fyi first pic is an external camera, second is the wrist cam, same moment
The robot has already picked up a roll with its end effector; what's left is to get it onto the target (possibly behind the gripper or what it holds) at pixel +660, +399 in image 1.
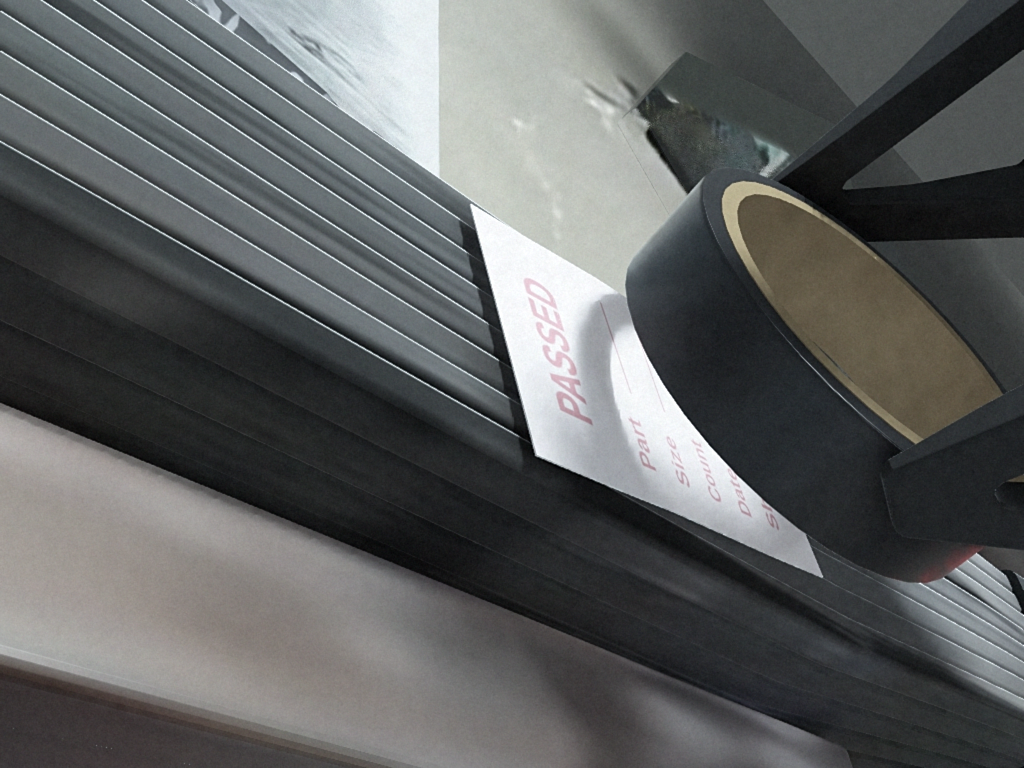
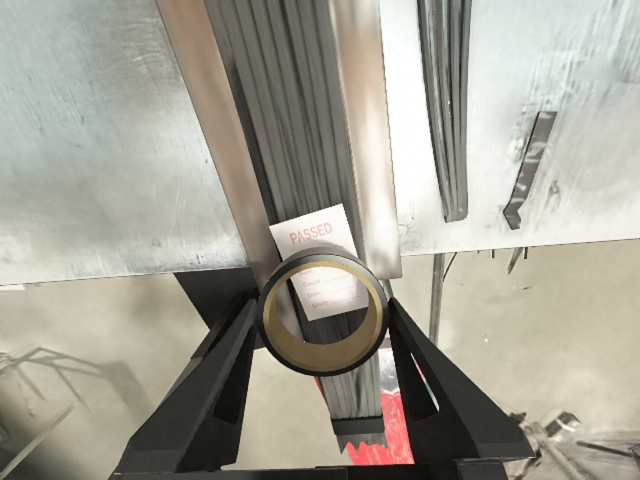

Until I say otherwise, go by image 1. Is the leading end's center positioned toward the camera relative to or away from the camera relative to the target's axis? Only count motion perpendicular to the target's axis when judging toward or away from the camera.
away
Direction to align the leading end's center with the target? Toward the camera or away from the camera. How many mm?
toward, 10.6 mm
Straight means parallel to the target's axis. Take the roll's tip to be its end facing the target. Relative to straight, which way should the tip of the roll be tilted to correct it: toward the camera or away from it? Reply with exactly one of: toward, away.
toward
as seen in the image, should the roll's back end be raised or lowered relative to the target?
it should be lowered.
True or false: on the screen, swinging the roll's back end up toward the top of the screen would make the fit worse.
True
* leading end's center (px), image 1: [794, 401]
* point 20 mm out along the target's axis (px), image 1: [743, 344]
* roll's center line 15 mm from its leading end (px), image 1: [849, 350]
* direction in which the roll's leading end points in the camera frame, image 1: [-0.57, 0.65, 0.51]
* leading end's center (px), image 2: [322, 302]
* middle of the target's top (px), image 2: [323, 269]
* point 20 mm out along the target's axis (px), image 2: [323, 282]
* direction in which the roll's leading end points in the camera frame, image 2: [-0.01, -0.17, 0.99]
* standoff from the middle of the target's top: 18.7 mm
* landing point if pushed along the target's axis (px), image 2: [322, 288]
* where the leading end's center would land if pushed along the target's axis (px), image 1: [717, 449]
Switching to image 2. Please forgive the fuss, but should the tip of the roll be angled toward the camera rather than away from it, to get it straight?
Yes
